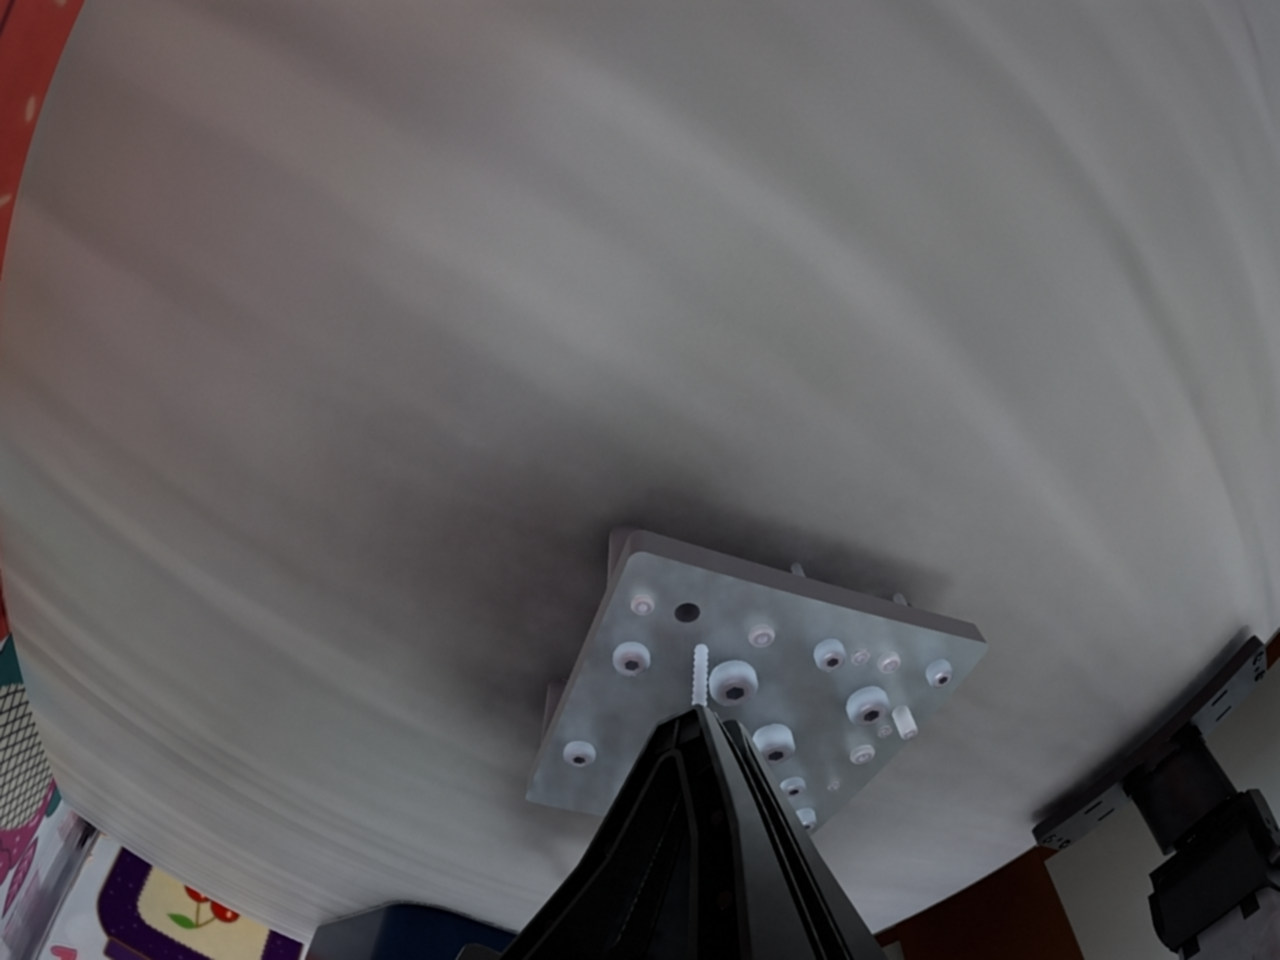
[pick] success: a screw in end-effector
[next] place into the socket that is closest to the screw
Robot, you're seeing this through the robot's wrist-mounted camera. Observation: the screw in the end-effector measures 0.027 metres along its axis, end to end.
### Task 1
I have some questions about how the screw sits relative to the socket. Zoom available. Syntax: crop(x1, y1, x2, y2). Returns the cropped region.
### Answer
crop(610, 560, 760, 710)
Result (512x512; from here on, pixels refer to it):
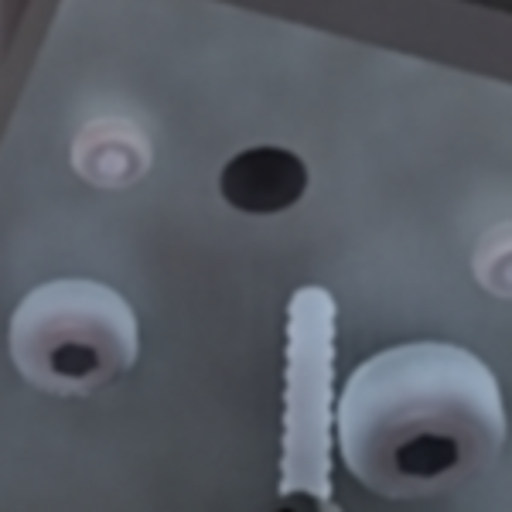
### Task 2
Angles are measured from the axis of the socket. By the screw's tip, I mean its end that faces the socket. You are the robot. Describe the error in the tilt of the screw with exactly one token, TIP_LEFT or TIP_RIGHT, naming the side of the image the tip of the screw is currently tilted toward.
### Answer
TIP_RIGHT
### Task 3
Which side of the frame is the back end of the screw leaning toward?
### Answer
Left
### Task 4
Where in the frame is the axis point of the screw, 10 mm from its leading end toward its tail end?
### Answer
(308, 412)
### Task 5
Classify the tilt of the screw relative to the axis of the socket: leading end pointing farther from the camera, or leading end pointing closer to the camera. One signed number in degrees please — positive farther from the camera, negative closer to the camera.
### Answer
-4
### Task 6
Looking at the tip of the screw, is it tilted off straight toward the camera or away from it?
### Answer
Toward
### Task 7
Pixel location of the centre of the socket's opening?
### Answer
(263, 180)
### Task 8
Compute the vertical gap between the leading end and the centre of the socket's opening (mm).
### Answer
5.2
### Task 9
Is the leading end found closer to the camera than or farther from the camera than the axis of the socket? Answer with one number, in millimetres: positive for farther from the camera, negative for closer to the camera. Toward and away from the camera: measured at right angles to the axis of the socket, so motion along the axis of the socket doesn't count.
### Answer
7.2
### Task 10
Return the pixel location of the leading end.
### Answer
(311, 299)
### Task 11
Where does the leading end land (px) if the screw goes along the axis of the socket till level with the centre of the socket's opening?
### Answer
(304, 249)
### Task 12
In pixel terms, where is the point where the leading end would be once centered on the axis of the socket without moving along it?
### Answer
(270, 230)
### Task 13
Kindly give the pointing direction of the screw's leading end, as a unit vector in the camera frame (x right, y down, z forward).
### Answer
[0.10, -0.55, 0.83]
